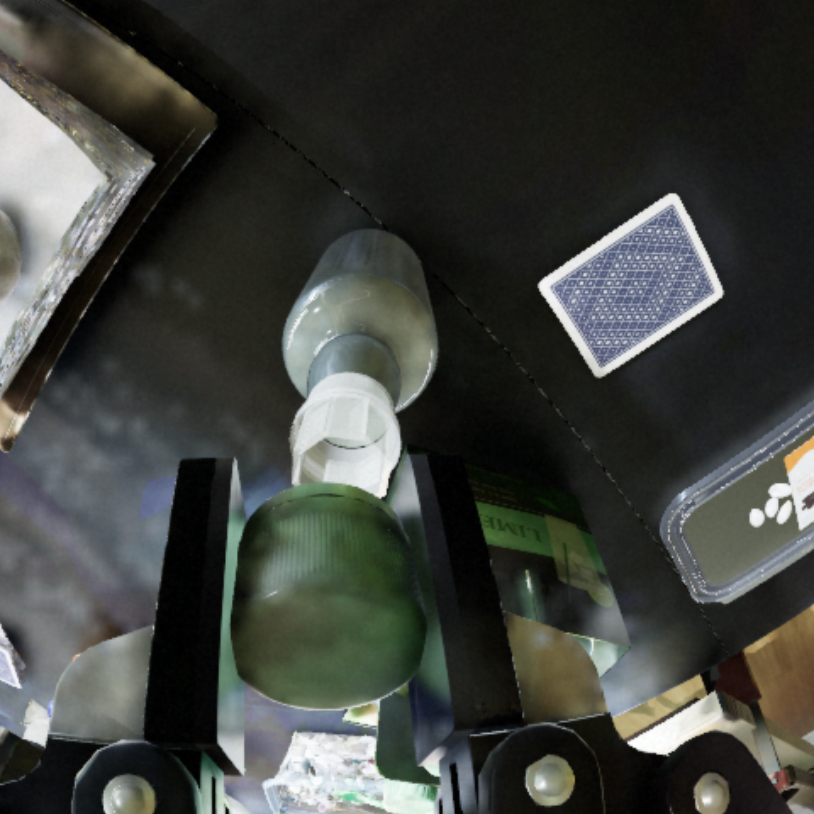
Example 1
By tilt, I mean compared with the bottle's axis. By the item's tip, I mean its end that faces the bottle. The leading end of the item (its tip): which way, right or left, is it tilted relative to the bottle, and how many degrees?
Left, 8°
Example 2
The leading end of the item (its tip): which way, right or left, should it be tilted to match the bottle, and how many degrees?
Right, 8°
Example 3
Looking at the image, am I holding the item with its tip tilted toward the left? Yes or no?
Yes
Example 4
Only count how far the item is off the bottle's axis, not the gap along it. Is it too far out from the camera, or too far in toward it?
Too far in toward the camera, 6.4 mm.
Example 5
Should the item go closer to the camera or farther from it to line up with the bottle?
Farther
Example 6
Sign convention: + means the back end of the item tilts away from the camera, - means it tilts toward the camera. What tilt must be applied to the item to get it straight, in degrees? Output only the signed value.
+6
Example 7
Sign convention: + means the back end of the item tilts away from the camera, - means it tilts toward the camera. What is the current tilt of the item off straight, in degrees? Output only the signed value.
-6
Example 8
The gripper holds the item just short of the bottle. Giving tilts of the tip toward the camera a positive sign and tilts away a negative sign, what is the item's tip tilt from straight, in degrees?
-6°
